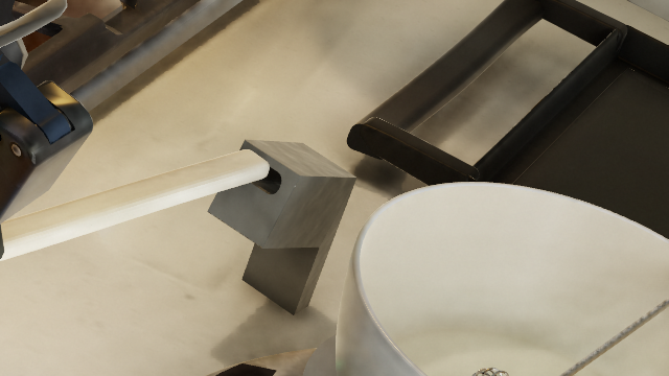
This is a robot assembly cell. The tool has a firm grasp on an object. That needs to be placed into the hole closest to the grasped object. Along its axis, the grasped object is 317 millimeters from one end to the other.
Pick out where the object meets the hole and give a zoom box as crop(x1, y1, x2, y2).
crop(180, 100, 340, 260)
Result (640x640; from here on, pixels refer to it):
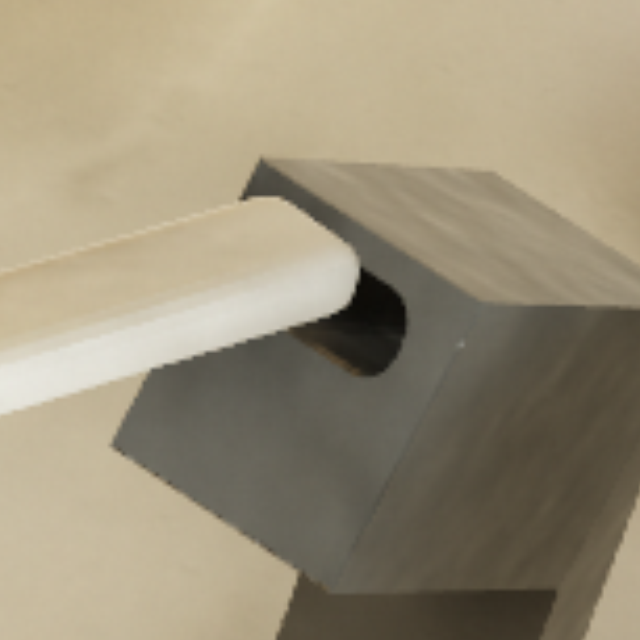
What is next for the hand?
Swing the object's tail end 13.5° toward the top of the picture and 14.4° toward the viewer, pivoting on its leading end. Move the object 6 mm toward the bottom of the picture. Then slide it straight in.
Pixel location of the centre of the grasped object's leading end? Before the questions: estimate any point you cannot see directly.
(317, 248)
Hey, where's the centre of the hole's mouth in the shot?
(338, 309)
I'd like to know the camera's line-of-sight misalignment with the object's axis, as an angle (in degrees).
42.5
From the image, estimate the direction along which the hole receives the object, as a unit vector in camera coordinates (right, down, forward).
[0.42, 0.01, 0.91]
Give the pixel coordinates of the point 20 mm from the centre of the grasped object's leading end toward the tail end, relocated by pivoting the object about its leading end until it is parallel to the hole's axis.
(228, 244)
